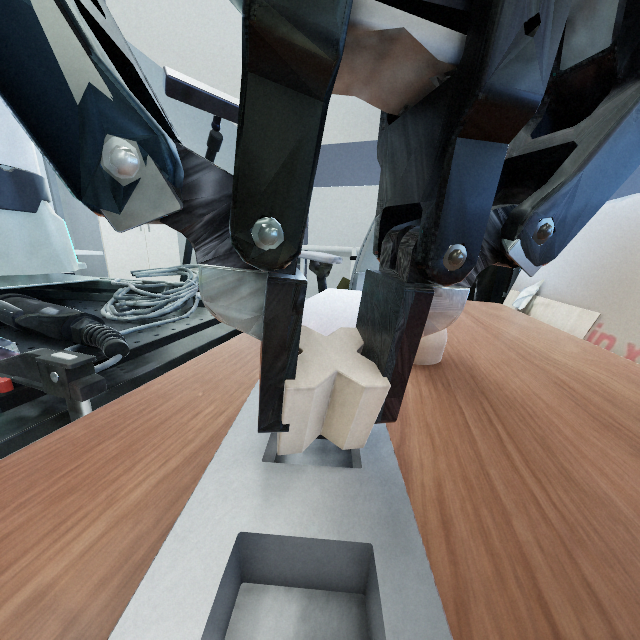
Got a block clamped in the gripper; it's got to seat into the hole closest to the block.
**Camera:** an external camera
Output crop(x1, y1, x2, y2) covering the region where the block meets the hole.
crop(180, 300, 390, 510)
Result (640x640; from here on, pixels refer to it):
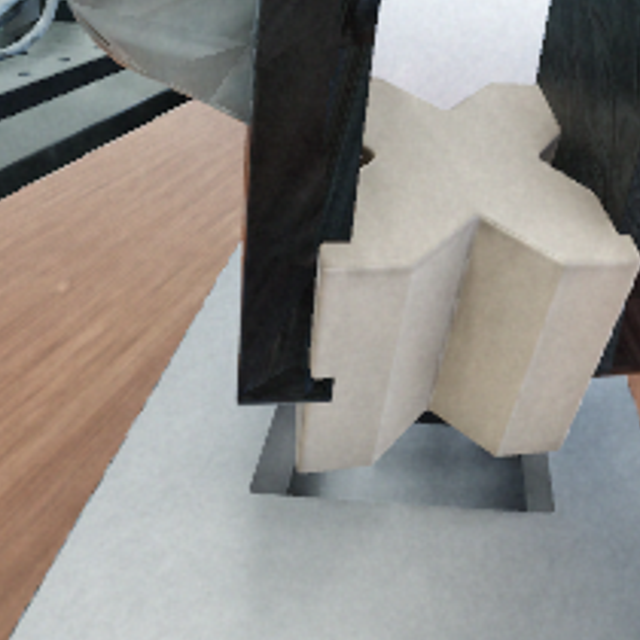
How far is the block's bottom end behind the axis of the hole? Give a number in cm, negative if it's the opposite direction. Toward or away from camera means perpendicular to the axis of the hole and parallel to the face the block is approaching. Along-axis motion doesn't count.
0.0
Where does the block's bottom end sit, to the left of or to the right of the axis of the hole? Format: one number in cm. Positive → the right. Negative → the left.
0.0
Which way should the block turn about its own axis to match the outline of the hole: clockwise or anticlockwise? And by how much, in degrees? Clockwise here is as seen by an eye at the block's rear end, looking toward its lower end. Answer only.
Clockwise, 14 degrees
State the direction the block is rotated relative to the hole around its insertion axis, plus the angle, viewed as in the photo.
counterclockwise, 14°
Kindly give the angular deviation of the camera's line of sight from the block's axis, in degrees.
38 degrees
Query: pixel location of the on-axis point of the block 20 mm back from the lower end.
(449, 199)
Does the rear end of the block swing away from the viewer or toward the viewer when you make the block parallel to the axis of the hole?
Away
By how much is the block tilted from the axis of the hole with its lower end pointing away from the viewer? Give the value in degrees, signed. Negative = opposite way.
15
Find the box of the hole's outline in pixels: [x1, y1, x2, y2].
[247, 310, 556, 517]
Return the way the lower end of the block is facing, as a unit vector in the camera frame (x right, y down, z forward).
[-0.16, 0.84, 0.51]
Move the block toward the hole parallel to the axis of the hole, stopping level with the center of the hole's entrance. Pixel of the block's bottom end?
(412, 393)
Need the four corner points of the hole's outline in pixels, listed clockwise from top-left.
(308, 310), (529, 326), (556, 517), (247, 492)
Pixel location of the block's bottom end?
(414, 348)
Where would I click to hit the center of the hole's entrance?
(411, 396)
